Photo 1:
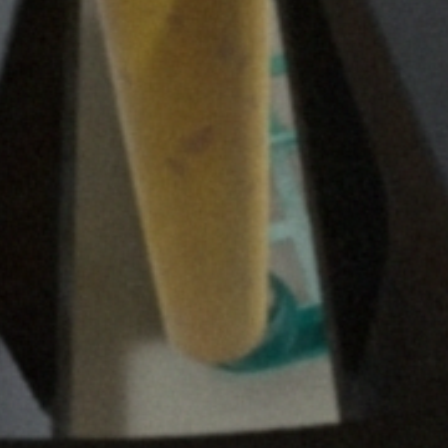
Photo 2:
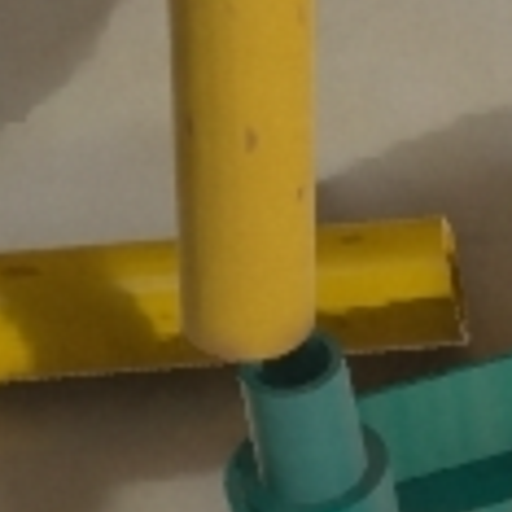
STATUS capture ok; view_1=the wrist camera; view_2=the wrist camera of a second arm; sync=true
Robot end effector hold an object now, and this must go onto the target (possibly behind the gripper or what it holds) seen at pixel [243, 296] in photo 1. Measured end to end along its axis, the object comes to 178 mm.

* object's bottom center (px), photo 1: [215, 319]
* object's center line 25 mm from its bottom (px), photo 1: [211, 277]
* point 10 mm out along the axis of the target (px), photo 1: [243, 287]
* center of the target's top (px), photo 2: [291, 361]
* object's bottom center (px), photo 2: [247, 318]
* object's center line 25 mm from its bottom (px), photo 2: [245, 185]
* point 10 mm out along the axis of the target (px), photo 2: [280, 311]
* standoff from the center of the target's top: 4.8 mm
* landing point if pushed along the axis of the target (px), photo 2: [253, 342]
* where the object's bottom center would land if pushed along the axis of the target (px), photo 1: [216, 323]

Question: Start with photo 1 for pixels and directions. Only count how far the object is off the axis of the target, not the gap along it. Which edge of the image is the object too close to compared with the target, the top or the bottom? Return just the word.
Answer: bottom

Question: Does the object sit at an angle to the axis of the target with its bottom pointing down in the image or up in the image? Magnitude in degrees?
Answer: 8.5° down

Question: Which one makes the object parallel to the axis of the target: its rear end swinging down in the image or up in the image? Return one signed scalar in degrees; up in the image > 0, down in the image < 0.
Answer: -8.5

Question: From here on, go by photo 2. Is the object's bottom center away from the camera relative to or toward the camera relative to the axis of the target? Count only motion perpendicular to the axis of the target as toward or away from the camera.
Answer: away

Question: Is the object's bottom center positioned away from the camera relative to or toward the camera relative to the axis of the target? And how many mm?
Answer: 6.3 mm away

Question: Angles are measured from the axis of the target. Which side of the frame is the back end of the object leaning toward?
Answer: Right

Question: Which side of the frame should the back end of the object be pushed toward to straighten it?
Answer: Left
